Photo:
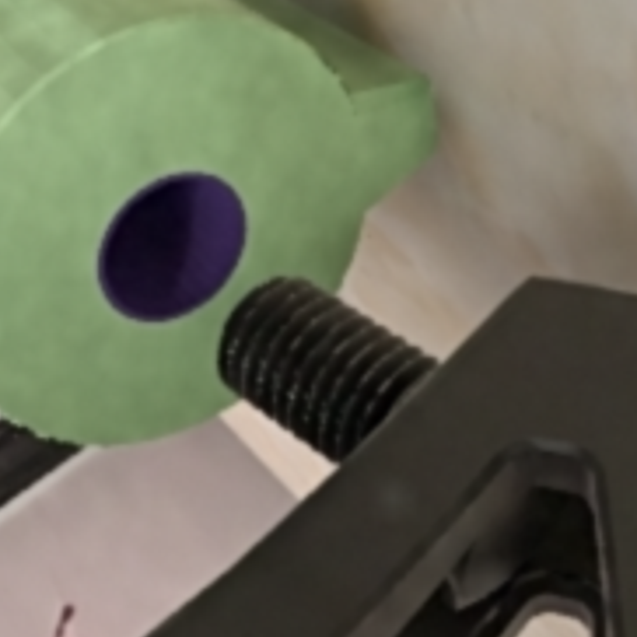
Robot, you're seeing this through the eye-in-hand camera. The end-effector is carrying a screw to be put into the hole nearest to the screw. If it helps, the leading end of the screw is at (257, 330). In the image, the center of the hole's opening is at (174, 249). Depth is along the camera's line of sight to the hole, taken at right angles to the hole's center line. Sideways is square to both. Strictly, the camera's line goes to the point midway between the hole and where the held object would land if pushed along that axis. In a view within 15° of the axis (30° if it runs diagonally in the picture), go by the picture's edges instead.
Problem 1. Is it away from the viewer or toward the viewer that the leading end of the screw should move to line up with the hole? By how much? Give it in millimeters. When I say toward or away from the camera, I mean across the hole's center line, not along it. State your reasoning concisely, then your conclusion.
Leading end at (257, 330), hole at (174, 249)
Gap along the axis ≈ 12.3 mm
Pushed straight in, it lands at (197, 273)
Its miss has a component of 33.4 px away from the viewer
Scale that way ≈ 6.93 px/mm
Offset = 33.4 / 6.93 = 4.8 mm
=> toward, 4.8 mm
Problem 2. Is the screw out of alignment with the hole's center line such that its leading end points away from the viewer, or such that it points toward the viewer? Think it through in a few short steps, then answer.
If it were straight, the screw would be seen about 47° from end-on
It's seen about 58° from end-on
Its rear end leans 58 - 47 = 11° away from the viewer, so its leading end points toward the viewer
=> toward
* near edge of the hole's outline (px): (130, 206)
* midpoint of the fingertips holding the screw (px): (598, 417)
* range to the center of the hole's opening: 12.5 cm
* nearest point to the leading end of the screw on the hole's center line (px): (234, 306)
